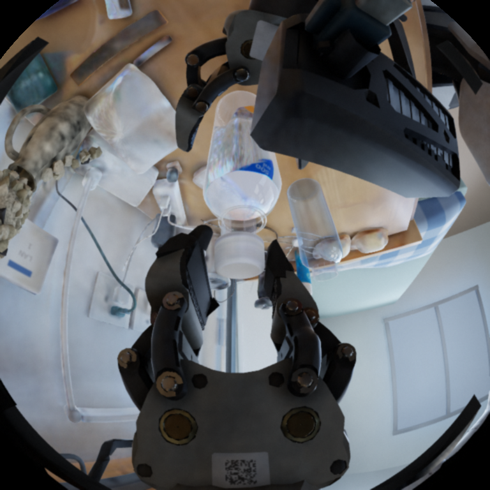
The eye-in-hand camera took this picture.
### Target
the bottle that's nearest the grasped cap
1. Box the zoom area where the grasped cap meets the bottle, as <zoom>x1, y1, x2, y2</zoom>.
<zoom>170, 180, 270, 280</zoom>
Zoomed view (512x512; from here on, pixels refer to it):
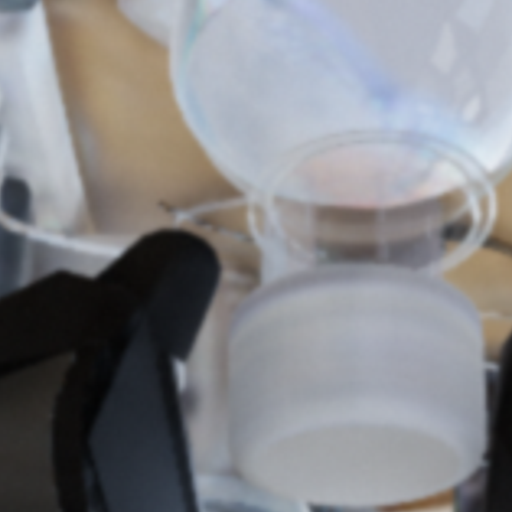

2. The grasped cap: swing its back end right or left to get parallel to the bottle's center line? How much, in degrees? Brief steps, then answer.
Leading end at (355,330)
10 mm back along its center line: (356,406)
If it were straight, that would be at (356,405)
The difference has a component of 0.3 px right
At about 8.79 px/mm, that's 0.3 / 8.79 = 0.0 mm
Its back end leans asin(0.0 / 10) = 0° that way
So: 0°

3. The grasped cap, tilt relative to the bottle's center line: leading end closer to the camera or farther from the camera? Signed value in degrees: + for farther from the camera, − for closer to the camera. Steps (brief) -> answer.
If it were straight, the grasped cap would be seen about 59° from end-on
It's seen about 61° from end-on
Its back end leans 61 - 59 = 2° farther from the camera, so its leading end points closer to the camera
So: -2

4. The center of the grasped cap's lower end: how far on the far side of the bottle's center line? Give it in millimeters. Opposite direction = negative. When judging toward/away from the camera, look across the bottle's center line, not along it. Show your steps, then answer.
Leading end at (355,330), bottle at (355,309)
Gap along the axis ≈ 7.4 mm
Pushed straight on, it lands at (355,278)
Its miss has a component of 31.0 px closer to the camera
Scale that way ≈ 4.35 px/mm
Offset = 31.0 / 4.35 = 7.1 mm
So: -7.1
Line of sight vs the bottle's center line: 58°
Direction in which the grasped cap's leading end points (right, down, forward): [-0.03, -0.87, 0.49]
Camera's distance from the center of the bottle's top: 13.8 cm
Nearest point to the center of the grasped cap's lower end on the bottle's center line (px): (355,360)
